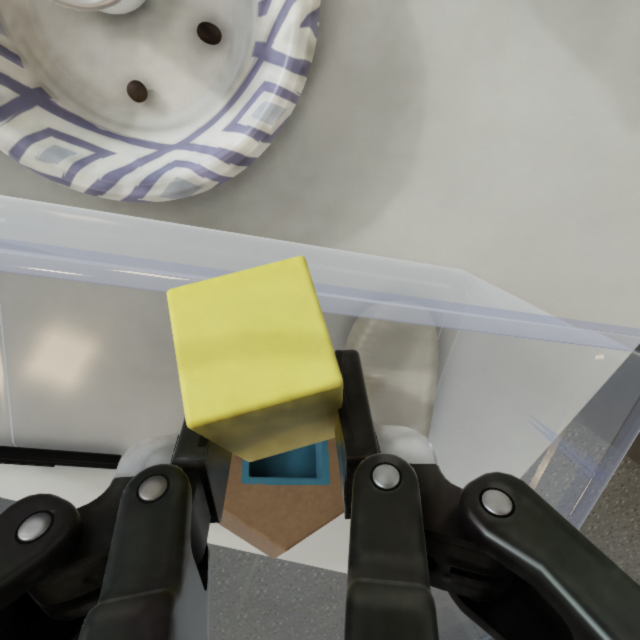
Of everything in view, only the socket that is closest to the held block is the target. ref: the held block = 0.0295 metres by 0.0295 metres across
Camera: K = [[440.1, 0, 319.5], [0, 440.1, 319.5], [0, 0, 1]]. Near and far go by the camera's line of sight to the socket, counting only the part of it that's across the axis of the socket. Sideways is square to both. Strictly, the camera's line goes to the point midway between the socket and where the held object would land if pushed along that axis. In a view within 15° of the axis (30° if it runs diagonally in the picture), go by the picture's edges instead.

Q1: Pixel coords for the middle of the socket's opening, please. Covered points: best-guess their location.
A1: [286, 440]
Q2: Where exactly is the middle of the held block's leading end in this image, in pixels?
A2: [284, 403]
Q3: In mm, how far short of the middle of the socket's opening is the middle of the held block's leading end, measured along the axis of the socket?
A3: 77.6 mm
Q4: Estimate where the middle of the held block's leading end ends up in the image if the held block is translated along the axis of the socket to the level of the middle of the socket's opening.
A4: [255, 468]
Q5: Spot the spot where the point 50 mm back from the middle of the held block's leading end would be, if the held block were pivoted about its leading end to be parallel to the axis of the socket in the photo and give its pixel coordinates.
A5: [322, 318]
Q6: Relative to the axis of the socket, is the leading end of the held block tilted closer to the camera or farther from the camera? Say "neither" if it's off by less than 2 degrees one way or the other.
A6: farther
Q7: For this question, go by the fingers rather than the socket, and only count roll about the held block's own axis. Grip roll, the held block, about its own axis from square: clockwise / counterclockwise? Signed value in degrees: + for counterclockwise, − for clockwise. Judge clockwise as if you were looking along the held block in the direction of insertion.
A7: 13
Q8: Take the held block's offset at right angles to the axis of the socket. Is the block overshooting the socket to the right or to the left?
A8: left
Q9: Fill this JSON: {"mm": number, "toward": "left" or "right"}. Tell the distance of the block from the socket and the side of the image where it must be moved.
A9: {"mm": 7.3, "toward": "right"}
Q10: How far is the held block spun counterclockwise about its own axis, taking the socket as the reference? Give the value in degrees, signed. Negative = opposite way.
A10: 14
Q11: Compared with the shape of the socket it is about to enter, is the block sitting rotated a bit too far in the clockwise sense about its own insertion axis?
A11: No
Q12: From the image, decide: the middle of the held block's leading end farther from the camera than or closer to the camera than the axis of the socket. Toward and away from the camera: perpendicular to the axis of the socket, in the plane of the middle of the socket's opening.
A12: closer
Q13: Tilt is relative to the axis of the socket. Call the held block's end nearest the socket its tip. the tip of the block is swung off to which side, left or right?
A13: right
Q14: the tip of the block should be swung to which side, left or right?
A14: left
